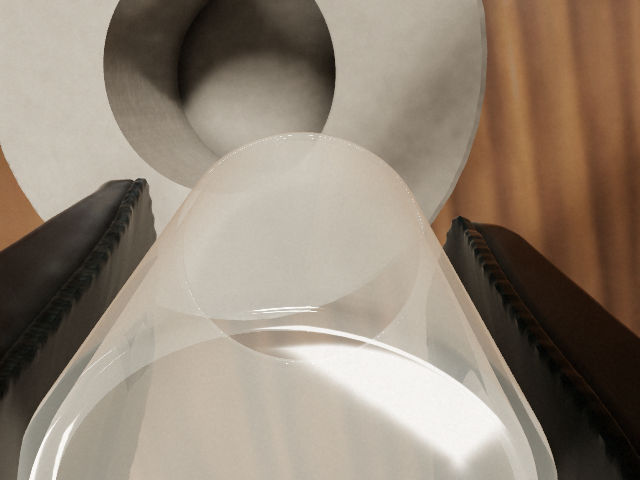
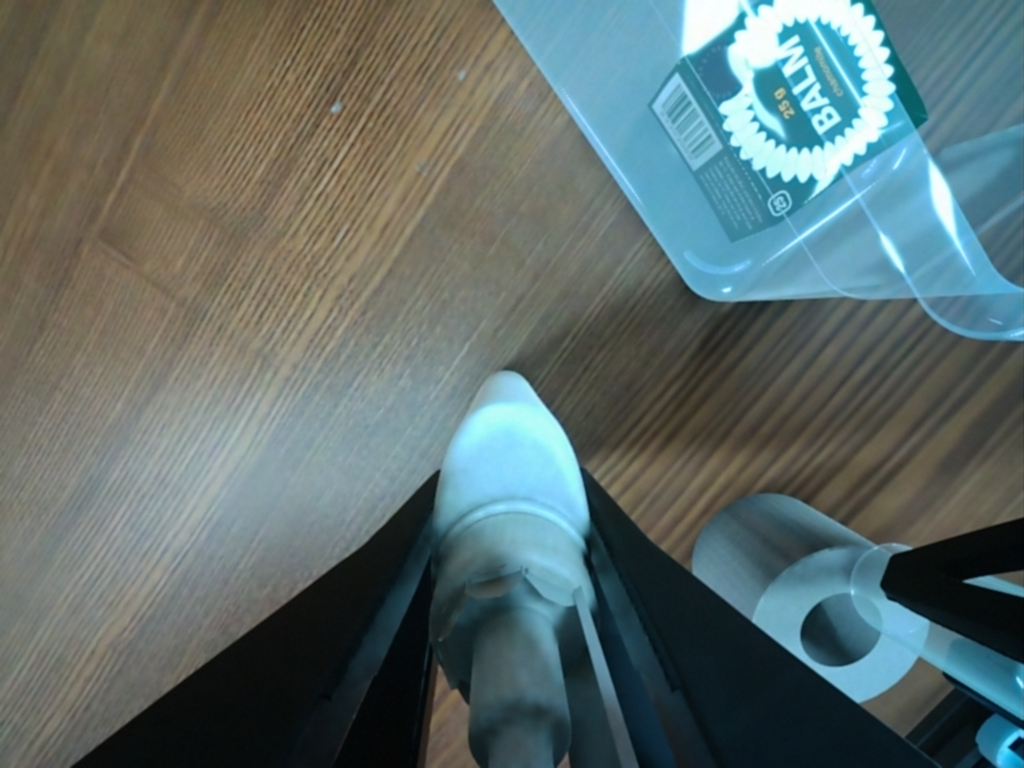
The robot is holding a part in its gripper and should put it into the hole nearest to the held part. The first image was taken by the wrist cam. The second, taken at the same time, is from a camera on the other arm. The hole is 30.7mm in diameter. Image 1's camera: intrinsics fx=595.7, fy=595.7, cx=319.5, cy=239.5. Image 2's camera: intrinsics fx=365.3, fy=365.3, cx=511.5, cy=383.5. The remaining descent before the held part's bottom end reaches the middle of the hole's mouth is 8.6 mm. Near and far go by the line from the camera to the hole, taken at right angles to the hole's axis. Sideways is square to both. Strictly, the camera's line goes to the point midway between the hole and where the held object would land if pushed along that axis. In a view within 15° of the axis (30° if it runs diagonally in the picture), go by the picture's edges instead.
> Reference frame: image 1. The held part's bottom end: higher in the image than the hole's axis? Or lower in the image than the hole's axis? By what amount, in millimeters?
Lower, 24.5 mm
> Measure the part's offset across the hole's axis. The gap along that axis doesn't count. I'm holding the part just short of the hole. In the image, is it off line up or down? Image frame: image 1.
down
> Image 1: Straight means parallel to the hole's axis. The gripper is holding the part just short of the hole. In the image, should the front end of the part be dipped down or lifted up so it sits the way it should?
down
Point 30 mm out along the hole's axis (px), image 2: [936, 715]
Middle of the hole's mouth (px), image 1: [216, 74]
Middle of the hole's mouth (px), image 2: [841, 630]
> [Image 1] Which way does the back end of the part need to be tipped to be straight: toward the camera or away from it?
The back end needs to be tipped away from the camera.
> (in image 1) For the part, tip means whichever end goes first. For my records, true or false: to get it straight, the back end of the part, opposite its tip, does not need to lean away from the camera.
False
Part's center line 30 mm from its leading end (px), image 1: [293, 414]
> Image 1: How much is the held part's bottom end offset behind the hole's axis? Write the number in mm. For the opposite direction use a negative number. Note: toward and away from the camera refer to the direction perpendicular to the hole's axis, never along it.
-3.4
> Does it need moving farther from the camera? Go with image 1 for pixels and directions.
Yes.
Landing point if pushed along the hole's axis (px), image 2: [869, 571]
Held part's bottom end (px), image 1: [301, 256]
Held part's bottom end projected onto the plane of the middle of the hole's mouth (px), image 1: [314, 239]
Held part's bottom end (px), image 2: [894, 588]
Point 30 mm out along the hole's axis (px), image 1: [92, 62]
